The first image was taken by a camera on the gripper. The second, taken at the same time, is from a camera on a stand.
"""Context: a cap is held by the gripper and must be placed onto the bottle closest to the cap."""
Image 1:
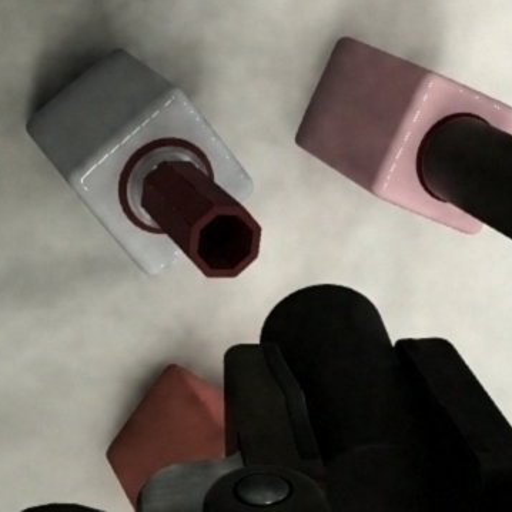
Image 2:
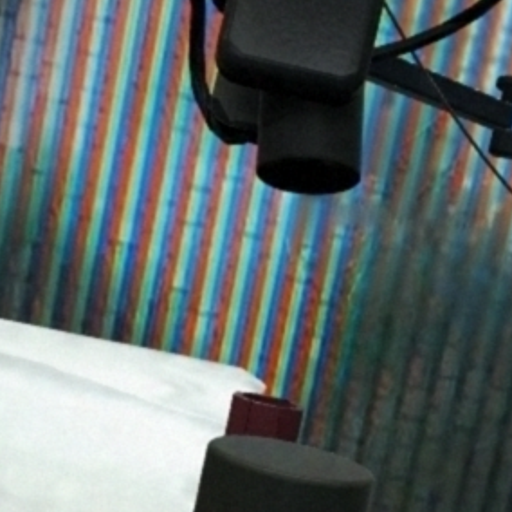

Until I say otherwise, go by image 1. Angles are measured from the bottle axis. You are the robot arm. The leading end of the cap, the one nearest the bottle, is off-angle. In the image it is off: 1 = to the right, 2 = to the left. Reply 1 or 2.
1
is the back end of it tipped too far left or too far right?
left
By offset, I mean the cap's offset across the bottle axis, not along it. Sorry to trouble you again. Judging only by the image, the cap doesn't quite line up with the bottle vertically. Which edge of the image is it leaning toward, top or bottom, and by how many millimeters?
Bottom, 1.5 mm
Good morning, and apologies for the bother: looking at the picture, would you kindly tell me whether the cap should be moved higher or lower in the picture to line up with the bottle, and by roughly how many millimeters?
Higher, by 1.5 mm
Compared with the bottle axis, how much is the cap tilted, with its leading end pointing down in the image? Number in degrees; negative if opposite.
-8.6
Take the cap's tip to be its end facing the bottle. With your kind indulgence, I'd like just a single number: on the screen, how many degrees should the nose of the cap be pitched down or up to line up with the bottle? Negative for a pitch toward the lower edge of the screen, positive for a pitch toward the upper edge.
-8.6°
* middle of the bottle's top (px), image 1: (225, 241)
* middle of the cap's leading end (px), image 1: (321, 337)
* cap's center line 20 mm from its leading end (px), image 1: (350, 426)
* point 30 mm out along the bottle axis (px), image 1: (296, 310)
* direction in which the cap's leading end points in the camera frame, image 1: [-0.07, -0.37, 0.93]
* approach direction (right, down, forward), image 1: [-0.29, -0.22, 0.93]
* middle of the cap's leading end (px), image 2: (308, 178)
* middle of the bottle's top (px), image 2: (270, 400)
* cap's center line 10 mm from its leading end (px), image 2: (311, 117)
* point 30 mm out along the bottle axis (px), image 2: (308, 221)
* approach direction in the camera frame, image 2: [-0.22, 0.97, 0.13]
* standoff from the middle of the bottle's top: 36.6 mm
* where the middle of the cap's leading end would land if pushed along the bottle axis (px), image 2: (261, 399)
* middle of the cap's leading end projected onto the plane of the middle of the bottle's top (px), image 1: (230, 250)
